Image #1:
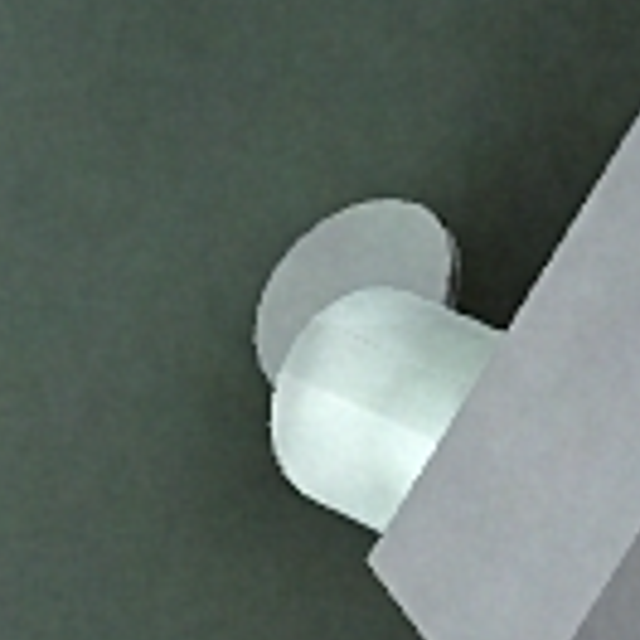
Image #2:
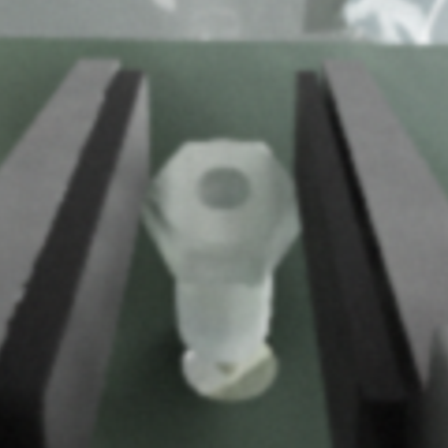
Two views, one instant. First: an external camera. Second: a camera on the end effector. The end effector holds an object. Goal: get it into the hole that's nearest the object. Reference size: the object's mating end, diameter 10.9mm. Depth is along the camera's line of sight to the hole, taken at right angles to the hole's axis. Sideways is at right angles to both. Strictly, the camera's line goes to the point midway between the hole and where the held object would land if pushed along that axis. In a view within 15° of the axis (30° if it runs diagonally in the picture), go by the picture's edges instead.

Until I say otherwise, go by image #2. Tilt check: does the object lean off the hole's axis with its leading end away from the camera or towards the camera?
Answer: away
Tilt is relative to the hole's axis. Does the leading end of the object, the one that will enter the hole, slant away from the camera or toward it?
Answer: away
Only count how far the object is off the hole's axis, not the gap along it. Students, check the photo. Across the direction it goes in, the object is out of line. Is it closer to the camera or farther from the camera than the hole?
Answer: Farther
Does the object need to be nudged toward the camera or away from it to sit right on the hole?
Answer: Toward it
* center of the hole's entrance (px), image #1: [357, 302]
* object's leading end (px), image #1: [355, 393]
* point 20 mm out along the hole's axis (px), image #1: [571, 511]
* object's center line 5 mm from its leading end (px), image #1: [417, 421]
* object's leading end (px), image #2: [223, 323]
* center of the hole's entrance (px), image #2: [230, 361]
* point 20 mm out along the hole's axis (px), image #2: [230, 223]
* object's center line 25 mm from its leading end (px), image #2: [223, 187]
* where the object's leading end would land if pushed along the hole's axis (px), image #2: [223, 336]
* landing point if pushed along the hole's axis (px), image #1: [333, 372]
